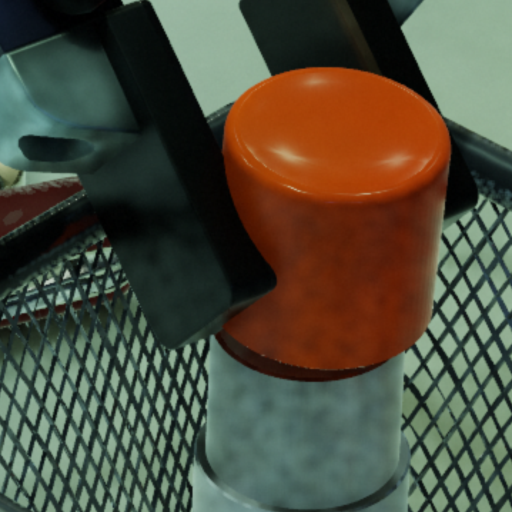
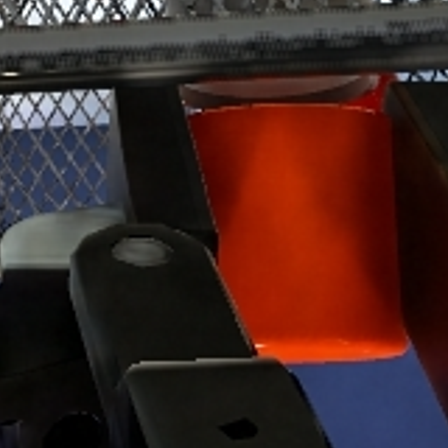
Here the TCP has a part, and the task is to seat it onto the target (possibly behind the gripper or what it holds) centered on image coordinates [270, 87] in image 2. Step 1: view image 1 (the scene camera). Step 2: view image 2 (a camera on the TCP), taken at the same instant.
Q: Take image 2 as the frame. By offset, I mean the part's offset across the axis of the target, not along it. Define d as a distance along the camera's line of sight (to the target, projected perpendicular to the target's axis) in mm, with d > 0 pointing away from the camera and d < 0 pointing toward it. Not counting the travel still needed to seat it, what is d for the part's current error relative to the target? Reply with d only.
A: 1.7

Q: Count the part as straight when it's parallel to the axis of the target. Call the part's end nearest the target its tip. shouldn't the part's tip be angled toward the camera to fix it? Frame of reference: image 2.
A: no
